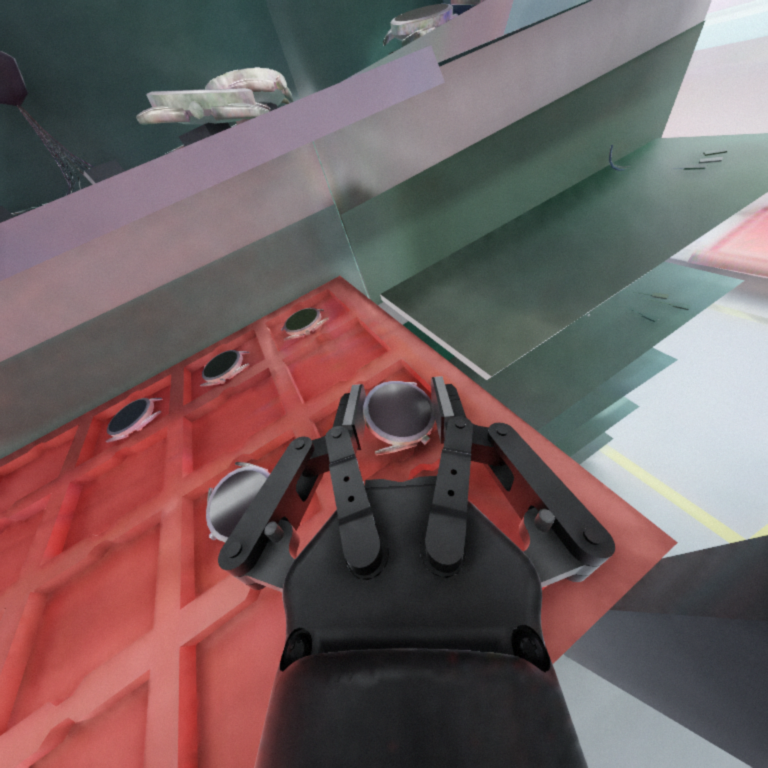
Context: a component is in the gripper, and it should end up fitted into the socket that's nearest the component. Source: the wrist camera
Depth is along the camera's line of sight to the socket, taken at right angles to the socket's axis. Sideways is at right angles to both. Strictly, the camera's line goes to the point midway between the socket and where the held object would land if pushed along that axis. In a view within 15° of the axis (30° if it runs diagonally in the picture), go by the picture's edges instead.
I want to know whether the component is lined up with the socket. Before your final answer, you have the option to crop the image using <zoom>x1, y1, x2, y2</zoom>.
<zoom>270, 250, 640, 620</zoom>
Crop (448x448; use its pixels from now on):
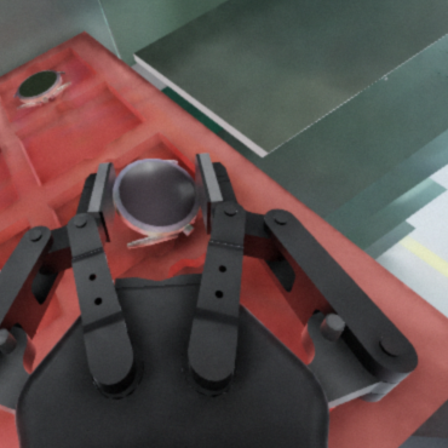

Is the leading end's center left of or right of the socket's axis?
right

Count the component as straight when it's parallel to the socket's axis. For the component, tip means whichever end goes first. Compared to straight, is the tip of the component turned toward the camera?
No

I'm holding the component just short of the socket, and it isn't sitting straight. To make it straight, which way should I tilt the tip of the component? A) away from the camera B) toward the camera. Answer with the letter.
B

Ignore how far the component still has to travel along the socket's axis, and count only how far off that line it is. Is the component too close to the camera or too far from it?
Too close

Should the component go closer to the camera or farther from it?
Farther
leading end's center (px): (154, 202)
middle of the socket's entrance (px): (130, 200)
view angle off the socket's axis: 36°
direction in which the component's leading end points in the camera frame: [-0.10, 0.62, 0.78]
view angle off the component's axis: 32°
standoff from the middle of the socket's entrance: 12 mm
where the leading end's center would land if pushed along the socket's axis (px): (158, 212)
